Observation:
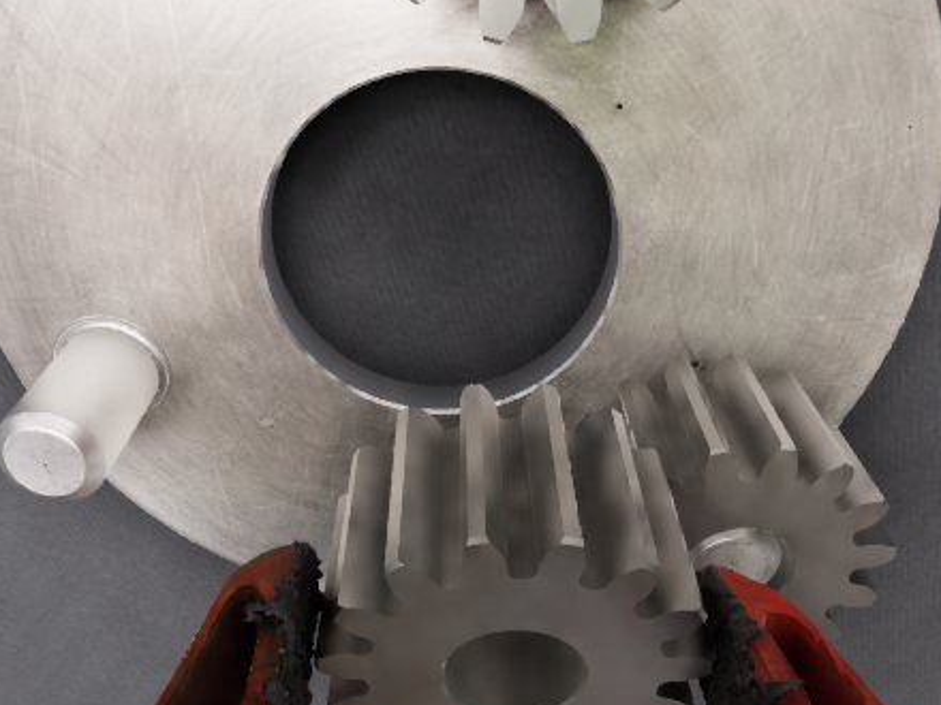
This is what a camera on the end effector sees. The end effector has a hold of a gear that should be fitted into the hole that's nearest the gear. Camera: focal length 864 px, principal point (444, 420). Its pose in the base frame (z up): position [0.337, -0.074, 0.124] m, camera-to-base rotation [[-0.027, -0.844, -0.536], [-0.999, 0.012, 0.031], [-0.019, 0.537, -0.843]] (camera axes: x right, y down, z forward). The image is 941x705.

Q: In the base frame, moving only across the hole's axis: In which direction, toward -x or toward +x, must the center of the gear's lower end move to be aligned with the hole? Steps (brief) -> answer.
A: Move to the right ≈ -8.2 mm, along [0.00, -1.00, 0.00]
Move further from the camera ≈ -24.1 mm, along [-1.00, 0.00, 0.00]
x: -8.2 × 0.0 + -24.1 × -1.0 = 24.1 mm
Answer: +x
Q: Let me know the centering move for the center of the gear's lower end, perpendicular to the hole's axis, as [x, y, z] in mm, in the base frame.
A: [24.2, 8.2, 0.0]
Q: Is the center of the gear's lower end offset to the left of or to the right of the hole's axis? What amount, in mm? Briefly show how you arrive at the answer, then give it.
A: Leading end at (503, 514), hole at (439, 259)
Gap along the axis ≈ 27.5 mm
Pushed straight in, it lands at (496, 404)
Its miss has a component of 55.3 px to the right
Scale that way ≈ 6.7 px/mm
Offset = 55.3 / 6.7 = 8.3 mm
Answer: 8.3 mm right
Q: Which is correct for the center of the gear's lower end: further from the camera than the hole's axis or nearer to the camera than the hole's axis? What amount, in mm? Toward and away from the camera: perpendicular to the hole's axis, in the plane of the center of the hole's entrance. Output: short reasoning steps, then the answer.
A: Leading end at (503, 514), hole at (439, 259)
Gap along the axis ≈ 27.5 mm
Pushed straight in, it lands at (496, 404)
Its miss has a component of 144.9 px further from the camera
Scale that way ≈ 6.0 px/mm
Offset = 144.9 / 6.0 = 24.2 mm
Answer: 24.2 mm further
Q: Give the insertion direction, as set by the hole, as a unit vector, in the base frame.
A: [0.00, 0.00, -1.00]
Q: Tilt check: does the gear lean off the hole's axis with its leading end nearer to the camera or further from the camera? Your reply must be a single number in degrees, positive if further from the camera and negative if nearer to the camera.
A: -5
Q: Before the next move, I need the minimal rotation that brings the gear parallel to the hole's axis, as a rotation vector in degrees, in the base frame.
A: [0, 5, 0]
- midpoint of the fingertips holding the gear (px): (506, 602)
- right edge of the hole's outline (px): (620, 256)
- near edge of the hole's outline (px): (433, 68)
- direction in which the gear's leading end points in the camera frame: [0.01, -0.61, 0.79]
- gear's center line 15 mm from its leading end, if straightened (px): (508, 596)
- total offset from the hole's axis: 25.5 mm
